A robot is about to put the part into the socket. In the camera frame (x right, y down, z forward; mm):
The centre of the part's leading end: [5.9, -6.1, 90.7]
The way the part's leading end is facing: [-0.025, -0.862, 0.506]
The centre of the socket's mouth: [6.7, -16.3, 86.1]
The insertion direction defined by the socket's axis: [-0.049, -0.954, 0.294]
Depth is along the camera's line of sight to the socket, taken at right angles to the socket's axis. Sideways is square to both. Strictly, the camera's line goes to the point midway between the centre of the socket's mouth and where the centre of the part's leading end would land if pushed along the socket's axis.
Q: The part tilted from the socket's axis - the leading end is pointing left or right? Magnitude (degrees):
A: 0°
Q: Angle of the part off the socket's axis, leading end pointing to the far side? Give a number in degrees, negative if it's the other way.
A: 13
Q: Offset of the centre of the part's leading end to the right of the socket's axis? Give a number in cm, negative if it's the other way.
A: -0.19
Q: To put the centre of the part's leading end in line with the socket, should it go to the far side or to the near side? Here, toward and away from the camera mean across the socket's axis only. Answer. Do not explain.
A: Near side
